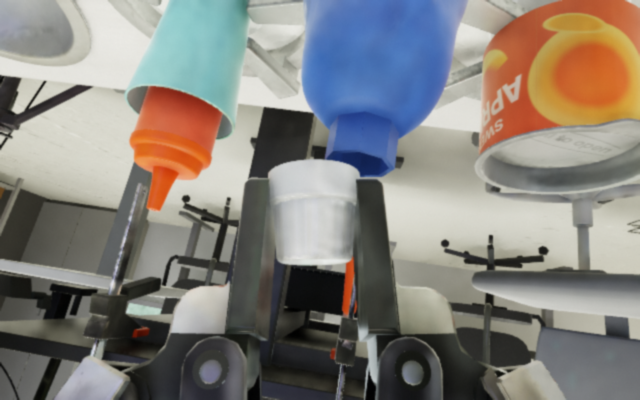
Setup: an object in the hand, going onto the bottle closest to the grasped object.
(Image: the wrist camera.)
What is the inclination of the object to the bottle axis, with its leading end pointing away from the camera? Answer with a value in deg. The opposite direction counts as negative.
-1

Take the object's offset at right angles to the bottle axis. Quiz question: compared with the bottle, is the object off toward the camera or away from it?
Toward it

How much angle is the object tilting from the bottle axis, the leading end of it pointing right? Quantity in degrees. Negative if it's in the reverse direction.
-10

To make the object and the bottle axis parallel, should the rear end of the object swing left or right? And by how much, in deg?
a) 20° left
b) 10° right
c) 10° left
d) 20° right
c

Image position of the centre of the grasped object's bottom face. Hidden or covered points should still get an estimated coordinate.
[313, 174]

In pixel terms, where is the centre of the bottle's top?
[359, 165]

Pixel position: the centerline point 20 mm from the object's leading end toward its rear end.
[314, 248]

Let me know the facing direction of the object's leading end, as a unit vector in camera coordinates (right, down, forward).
[-0.01, -0.96, 0.26]

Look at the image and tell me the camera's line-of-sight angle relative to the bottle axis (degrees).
67°

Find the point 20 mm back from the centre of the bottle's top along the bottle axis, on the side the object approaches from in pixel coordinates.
[349, 234]

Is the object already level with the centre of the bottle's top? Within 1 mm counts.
No

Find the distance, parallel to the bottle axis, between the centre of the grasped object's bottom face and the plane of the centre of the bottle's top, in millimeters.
5.8 mm

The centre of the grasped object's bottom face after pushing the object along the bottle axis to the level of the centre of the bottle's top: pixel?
[317, 155]

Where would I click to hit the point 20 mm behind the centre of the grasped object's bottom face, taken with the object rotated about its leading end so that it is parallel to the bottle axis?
[300, 247]
